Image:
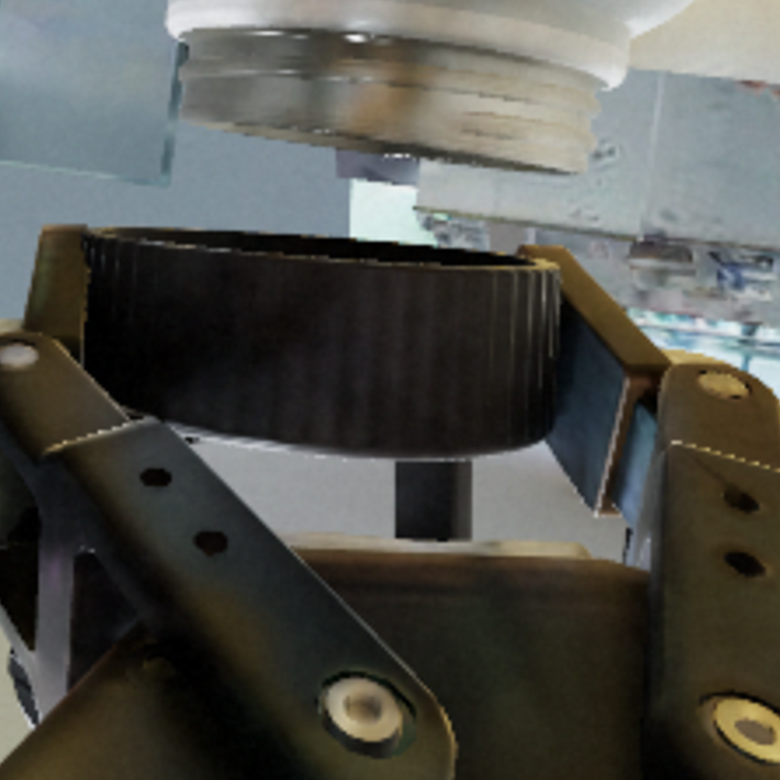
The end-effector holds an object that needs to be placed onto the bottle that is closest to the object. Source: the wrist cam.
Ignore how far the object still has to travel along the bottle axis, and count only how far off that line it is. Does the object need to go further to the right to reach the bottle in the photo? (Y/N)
Y

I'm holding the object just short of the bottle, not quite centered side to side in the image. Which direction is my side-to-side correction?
Rightward.

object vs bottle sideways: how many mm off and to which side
6.8 mm, left

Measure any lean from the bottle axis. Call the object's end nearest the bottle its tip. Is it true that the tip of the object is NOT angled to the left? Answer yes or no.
no
